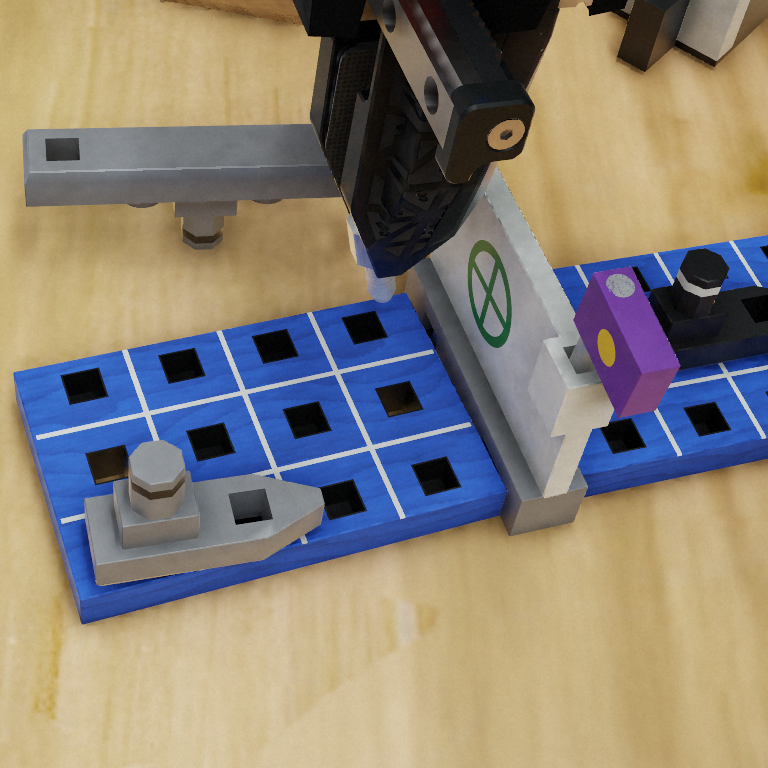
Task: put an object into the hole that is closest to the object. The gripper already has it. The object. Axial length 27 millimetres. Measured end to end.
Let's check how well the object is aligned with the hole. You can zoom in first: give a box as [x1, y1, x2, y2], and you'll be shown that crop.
[330, 250, 440, 360]
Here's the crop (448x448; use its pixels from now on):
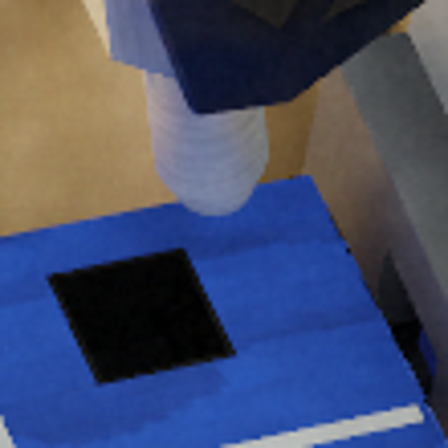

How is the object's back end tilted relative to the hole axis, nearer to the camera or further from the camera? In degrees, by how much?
4° nearer

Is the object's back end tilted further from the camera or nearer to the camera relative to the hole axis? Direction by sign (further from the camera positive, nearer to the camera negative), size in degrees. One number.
-4

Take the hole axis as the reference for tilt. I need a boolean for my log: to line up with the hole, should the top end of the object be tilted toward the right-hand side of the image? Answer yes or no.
yes

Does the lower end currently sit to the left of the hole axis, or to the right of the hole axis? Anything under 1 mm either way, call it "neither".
right

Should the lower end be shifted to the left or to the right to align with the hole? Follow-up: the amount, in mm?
2.8 mm left
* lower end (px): [215, 190]
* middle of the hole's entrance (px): [141, 315]
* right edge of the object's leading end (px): [261, 193]
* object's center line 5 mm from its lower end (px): [208, 132]
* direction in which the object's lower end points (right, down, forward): [0.07, 0.59, 0.80]

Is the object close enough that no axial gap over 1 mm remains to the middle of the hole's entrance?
no
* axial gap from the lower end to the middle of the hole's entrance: 10.8 mm
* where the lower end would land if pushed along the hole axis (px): [190, 317]
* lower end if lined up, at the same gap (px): [164, 188]
